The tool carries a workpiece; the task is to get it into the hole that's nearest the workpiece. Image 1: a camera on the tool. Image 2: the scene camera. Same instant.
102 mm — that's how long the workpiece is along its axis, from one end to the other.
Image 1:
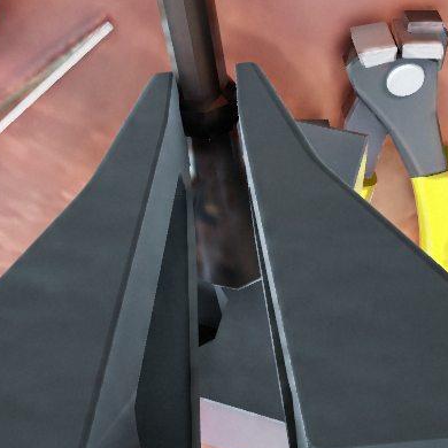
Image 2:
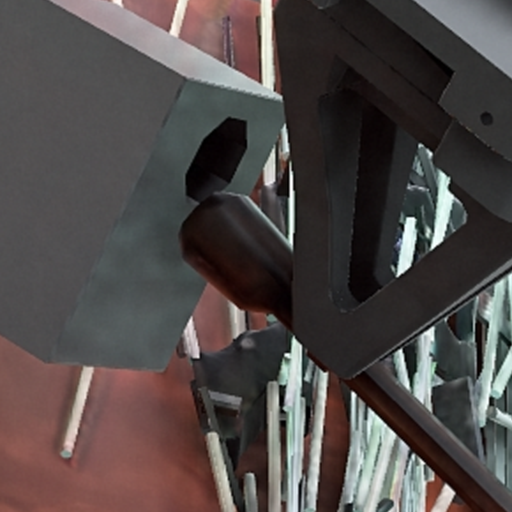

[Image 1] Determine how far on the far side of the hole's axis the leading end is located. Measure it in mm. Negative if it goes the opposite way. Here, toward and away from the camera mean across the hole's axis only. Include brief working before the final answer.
Image 1: leading end at (236, 263), hole at (173, 305)
Image 2: leading end at (200, 213), hole at (216, 161)
Let g be the gap along the axis, d the offset away from image 1's camera, and s the offset to the right in image 1
s ≈ 13.6 mm
In image 1 it looks 2.6 mm out along the axis: 0.37 g + 0.92 d - 0.11 s = 2.6
In image 2 it looks 2.4 mm out along the axis: 0.89 g + 0.3 d - 0.33 s = 2.4
Solving: g = 7.2 mm, d = 1.5 mm
Final answer: 1.5
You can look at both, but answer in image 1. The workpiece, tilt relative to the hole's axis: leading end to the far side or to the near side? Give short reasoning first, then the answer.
Leading end at (236, 263)
50 mm back along its center line: (192, 34)
If it were straight, that would be at (208, 113)
The difference has a component of 90.7 px to the far side
At about 6.03 px/mm, that's 90.7 / 6.03 = 15.0 mm
Its tail end leans asin(15.0 / 50) = 17° that way, so its leading end points to the near side
Final answer: Near side
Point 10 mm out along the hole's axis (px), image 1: (165, 286)
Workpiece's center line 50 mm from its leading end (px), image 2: (379, 389)
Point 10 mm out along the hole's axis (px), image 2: (255, 184)
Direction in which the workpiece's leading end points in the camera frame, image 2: [-0.70, -0.67, 0.27]
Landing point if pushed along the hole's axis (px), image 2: (172, 196)
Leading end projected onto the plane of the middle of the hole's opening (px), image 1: (239, 278)
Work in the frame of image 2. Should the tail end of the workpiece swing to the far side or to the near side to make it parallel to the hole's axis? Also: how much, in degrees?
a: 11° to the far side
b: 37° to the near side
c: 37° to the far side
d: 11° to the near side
d
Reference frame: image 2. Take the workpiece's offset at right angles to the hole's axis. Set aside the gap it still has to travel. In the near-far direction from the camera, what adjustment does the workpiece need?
Move it farther from the camera.
